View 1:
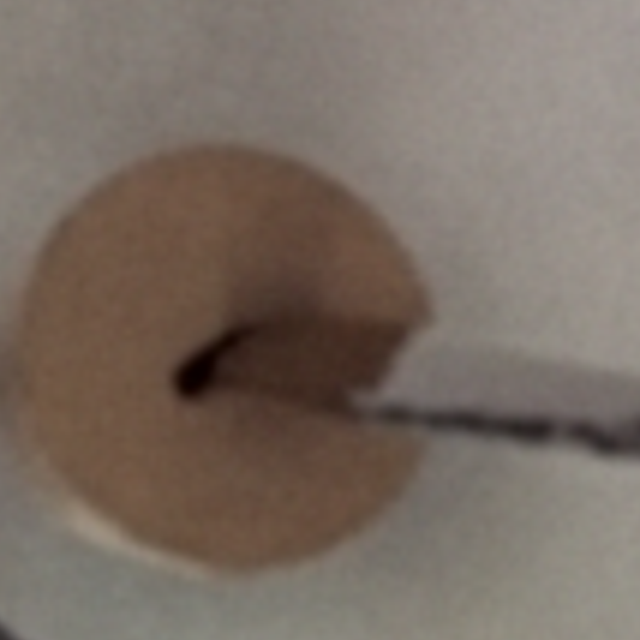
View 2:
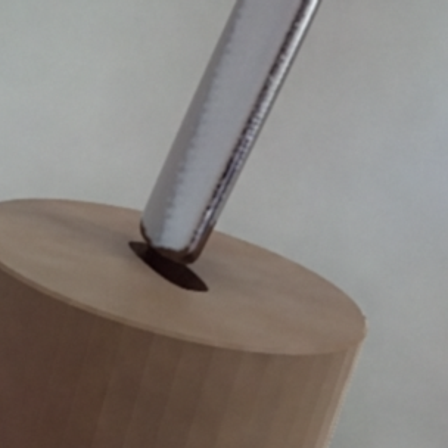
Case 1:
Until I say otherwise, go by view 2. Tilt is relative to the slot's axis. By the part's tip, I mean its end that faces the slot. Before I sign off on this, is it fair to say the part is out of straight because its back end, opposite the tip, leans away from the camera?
Yes
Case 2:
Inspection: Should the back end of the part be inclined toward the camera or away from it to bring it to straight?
The back end should be inclined 4.7° toward the camera.
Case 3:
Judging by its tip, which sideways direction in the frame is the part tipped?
Left
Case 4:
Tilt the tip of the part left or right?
Right
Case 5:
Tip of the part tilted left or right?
Left
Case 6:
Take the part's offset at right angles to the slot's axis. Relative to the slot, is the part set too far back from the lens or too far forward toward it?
Too far back from the lens, 2.8 mm.
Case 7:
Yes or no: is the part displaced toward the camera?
No
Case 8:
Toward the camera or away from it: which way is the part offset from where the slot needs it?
Away
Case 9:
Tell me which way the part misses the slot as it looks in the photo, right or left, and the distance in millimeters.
Left, 1.3 millimeters
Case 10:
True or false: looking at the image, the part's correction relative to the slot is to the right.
True
